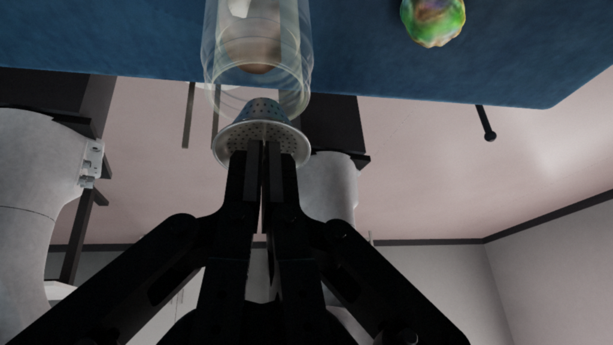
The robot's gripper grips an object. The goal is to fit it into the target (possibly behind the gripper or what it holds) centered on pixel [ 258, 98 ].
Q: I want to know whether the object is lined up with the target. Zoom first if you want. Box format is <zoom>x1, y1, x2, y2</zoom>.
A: <zoom>120, 0, 330, 210</zoom>
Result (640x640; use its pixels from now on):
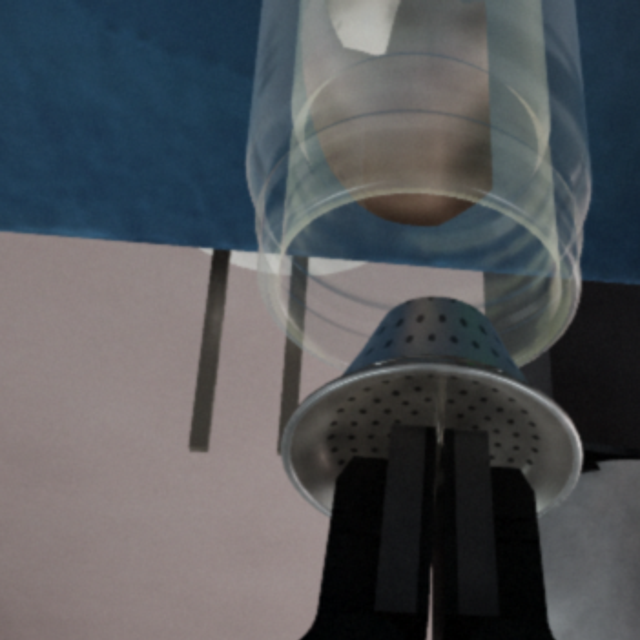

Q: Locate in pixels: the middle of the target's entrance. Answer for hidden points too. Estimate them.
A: [423, 299]

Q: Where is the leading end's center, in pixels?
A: [437, 339]

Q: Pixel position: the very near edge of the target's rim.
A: [421, 195]

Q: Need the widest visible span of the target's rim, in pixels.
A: 286 px

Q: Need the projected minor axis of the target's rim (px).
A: 184 px

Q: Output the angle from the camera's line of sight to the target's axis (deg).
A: 51°

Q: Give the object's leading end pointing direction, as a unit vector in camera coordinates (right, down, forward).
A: [-0.06, -0.84, 0.54]

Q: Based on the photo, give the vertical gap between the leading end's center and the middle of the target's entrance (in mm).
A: 8 mm

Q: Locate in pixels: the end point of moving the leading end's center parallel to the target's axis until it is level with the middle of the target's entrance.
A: [437, 301]

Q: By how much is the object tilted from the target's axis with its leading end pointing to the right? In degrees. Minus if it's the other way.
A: 1

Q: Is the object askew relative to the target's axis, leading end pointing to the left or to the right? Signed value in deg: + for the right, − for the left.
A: 1

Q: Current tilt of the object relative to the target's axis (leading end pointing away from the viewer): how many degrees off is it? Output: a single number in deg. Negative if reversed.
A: 7

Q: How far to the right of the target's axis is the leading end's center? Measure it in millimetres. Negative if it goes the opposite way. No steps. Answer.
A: 2

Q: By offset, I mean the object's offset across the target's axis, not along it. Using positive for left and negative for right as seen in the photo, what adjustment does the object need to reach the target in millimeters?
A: +2 mm
